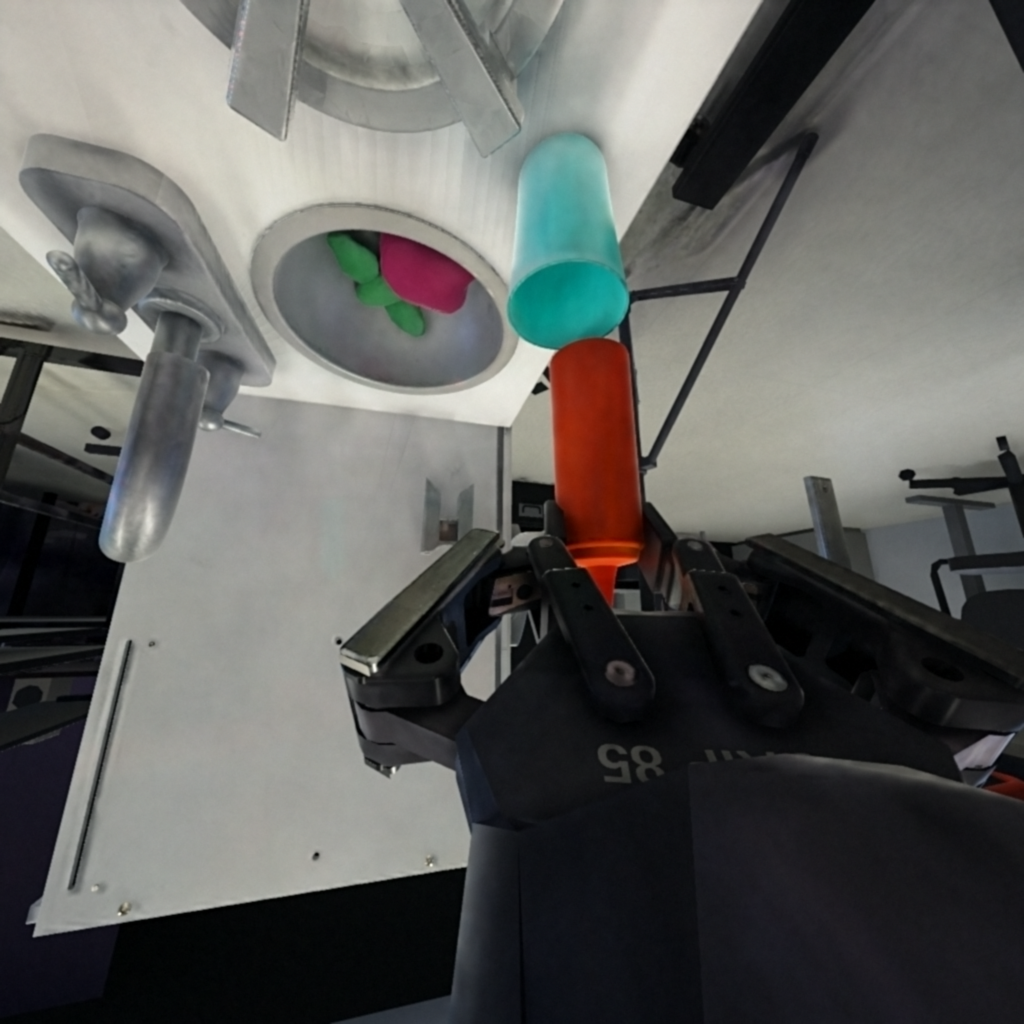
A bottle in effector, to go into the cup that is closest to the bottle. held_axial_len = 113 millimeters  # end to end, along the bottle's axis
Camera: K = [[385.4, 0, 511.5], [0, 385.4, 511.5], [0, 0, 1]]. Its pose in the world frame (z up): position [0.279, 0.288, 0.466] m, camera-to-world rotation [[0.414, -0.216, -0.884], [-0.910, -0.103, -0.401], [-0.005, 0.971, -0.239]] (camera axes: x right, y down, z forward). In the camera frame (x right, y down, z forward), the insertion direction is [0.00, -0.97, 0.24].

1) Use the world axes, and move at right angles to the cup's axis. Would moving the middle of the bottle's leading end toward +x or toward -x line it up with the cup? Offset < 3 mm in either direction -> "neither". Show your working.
Move to the right ≈ -8.2 mm, along [0.58, -0.81, 0.00]
Move further from the camera ≈ -25.6 mm, along [-0.81, -0.58, 0.00]
x: -8.2 × 0.58 + -25.6 × -0.81 = 16.0 mm
Answer: +x

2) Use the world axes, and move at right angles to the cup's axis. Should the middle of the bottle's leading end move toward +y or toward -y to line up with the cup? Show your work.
Move to the right ≈ -8.2 mm, along [0.58, -0.81, 0.00]
Move further from the camera ≈ -25.6 mm, along [-0.81, -0.58, 0.00]
y: -8.2 × -0.81 + -25.6 × -0.58 = 21.5 mm
Answer: +y

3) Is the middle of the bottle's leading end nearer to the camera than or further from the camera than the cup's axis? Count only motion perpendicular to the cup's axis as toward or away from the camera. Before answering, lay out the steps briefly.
Leading end at [588, 361], cup at [566, 311]
Gap along the axis ≈ 6.2 mm
Pushed straight in, it lands at [587, 349]
Its miss has a component of 40.3 px further from the camera
Scale that way ≈ 1.57 px/mm
Offset = 40.3 / 1.57 = 25.7 mm
Answer: further

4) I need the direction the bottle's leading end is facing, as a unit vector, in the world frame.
[0.00, 0.02, -1.00]

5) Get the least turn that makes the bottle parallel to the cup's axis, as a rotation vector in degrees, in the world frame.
[-1, 0, 0]

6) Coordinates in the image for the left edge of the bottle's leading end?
[549, 366]

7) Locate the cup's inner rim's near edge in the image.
[562, 262]

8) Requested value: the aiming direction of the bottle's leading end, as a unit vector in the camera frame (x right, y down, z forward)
[-0.01, -0.97, 0.23]

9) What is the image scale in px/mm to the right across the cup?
2.5

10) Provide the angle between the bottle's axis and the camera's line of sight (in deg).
56°

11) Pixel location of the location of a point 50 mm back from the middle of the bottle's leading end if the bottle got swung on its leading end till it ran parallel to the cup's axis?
[593, 464]

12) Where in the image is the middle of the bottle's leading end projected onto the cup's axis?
[567, 324]
